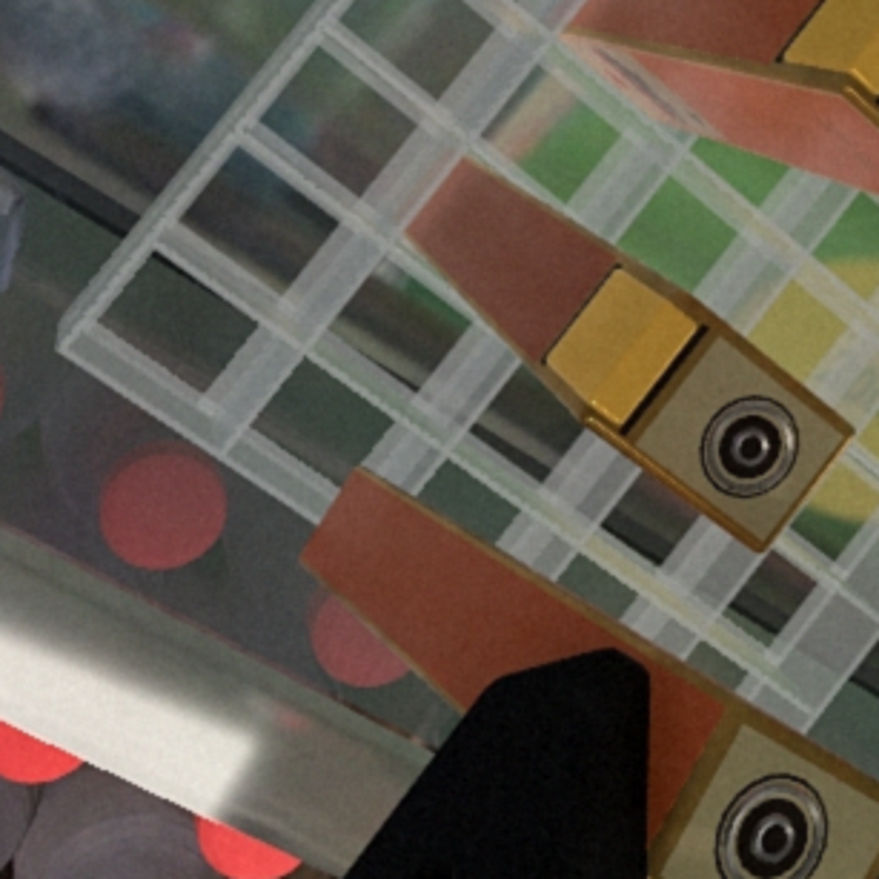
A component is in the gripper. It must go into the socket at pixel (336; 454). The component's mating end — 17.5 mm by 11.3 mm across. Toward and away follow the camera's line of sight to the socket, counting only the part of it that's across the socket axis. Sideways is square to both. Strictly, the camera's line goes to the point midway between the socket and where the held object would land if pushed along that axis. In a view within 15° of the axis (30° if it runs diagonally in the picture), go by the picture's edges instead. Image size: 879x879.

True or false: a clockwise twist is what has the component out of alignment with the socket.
False
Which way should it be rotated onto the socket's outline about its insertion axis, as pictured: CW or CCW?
CW
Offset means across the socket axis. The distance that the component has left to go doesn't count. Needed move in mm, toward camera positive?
8.3 mm
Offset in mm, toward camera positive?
-8.3 mm
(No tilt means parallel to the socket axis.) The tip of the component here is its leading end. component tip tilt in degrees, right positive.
-10
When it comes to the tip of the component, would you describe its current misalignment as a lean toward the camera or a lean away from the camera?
Away
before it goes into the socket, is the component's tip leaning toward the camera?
no
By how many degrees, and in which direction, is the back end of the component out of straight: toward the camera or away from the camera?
5°, toward the camera
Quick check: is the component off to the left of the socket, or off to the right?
It's off to the right.
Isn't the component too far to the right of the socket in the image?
Yes
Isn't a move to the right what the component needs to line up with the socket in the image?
No
